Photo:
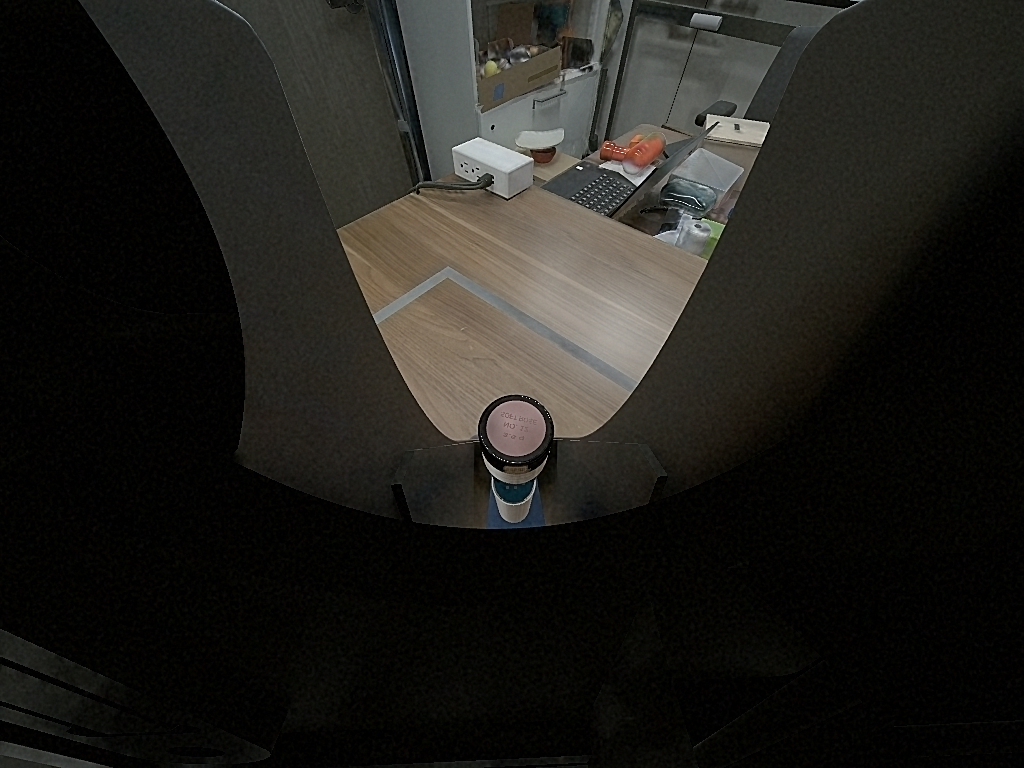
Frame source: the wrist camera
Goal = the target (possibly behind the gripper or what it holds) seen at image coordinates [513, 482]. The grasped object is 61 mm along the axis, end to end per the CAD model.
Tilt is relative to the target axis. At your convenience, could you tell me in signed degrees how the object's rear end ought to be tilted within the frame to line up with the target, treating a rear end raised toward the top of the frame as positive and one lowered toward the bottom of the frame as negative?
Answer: +1.7°
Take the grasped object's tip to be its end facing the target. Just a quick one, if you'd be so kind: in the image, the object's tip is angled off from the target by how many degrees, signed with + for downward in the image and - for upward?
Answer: -1.7°
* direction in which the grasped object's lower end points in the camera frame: [0.00, 0.50, 0.87]
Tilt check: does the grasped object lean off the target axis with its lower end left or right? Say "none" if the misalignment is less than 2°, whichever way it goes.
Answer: none
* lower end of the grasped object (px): (513, 482)
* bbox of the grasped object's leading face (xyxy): [494, 463, 533, 502]
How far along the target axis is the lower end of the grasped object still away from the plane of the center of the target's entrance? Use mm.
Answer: Unclear from nearly end-on: probably 0 to 13 mm. A side view would settle it.
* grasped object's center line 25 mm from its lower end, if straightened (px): (513, 464)
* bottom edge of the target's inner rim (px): (513, 504)
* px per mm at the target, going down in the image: 2.4
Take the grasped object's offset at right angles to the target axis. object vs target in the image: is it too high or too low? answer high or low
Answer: low
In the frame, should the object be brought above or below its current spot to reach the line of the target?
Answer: Above
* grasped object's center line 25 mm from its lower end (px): (514, 466)
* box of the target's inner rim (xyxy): [493, 461, 534, 503]
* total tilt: 1.8°
